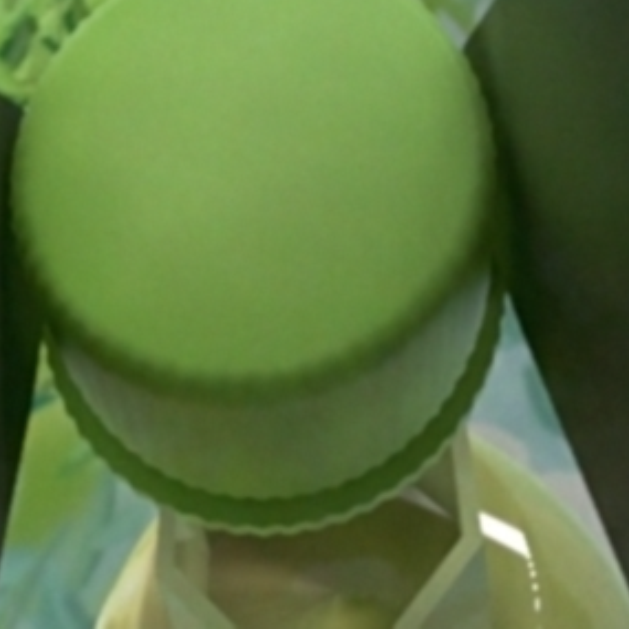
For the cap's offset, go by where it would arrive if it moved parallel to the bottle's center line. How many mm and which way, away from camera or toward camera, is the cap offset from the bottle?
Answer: 3 mm away from the camera.
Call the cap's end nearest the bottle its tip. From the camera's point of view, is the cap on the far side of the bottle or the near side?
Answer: The far side
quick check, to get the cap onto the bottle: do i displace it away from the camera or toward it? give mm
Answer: toward the camera, 3 mm
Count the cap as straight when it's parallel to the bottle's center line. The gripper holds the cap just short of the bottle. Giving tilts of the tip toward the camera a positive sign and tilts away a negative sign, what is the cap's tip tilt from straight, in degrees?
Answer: -15.5°
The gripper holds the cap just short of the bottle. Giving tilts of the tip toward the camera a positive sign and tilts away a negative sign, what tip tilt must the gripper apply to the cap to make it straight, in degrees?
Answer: +15.5°
